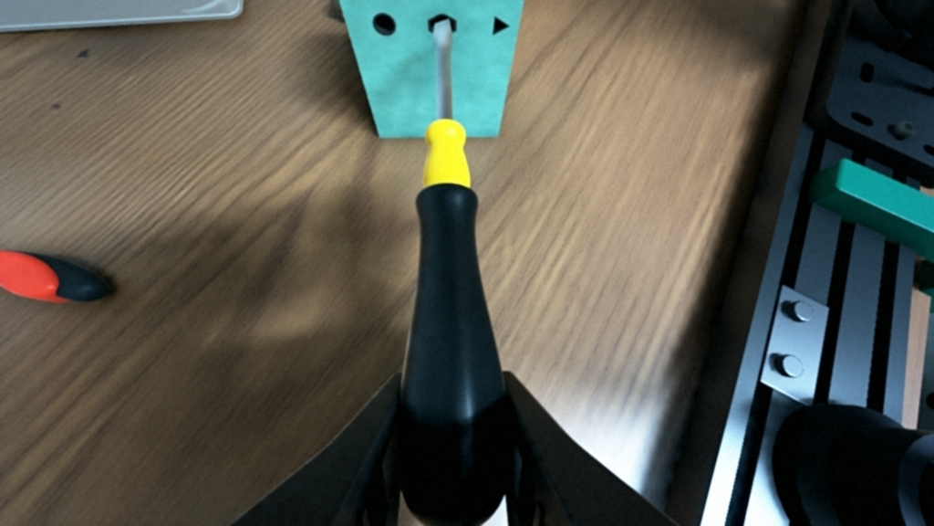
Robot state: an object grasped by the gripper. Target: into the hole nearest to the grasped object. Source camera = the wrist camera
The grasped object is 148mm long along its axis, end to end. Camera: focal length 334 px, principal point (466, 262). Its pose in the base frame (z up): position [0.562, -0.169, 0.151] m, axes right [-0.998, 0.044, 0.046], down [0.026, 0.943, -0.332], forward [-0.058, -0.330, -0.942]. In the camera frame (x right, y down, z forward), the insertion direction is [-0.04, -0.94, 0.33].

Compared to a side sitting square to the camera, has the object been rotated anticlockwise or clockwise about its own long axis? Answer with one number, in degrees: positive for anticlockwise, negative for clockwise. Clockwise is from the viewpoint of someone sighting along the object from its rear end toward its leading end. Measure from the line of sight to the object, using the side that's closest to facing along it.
19
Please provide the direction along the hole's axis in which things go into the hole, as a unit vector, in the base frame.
[0.00, -1.00, 0.00]
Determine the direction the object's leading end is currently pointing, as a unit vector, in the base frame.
[0.00, -1.00, 0.03]
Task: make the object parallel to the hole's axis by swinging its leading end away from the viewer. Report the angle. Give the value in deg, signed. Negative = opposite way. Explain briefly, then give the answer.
If it were straight, the object would be seen about 35° from end-on
It's seen about 37° from end-on
Its rear end leans 37 - 35 = 2° away from the viewer, so its leading end points toward the viewer
Final answer: 2
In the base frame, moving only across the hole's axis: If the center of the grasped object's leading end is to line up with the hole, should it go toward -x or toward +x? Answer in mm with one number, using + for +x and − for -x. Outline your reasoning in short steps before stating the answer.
Move to the right ≈ -0.1 mm, along [-1.00, 0.00, 0.01]
Move away from the viewer ≈ 7.1 mm, along [-0.01, 0.00, -1.00]
x: -0.1 × -1.0 + 7.1 × -0.01 = 0.0 mm
Final answer: 0.0
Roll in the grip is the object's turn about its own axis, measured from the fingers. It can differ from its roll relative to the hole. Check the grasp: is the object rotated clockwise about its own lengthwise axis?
no
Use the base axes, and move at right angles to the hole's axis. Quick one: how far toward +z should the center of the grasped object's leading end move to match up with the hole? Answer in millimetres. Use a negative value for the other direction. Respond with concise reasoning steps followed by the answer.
Move to the right ≈ -0.1 mm, along [-1.00, 0.00, 0.01]
Move away from the viewer ≈ 7.1 mm, along [-0.01, 0.00, -1.00]
z: -0.1 × 0.01 + 7.1 × -1.0 = -7.1 mm
Final answer: -7.1
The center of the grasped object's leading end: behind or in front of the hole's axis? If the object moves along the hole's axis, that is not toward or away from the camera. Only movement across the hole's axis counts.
in front
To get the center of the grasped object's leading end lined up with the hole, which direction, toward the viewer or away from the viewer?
away
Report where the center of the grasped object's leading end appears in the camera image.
(442, 22)
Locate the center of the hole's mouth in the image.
(442, 25)
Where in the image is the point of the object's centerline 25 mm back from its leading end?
(443, 78)
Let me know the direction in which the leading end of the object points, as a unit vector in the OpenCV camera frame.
[-0.04, -0.95, 0.30]
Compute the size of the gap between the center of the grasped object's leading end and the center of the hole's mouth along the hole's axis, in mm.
8.4
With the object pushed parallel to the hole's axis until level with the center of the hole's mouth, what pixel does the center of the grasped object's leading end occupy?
(441, 5)
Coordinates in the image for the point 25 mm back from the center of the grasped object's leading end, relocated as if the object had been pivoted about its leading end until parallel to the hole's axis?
(443, 76)
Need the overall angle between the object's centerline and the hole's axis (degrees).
2
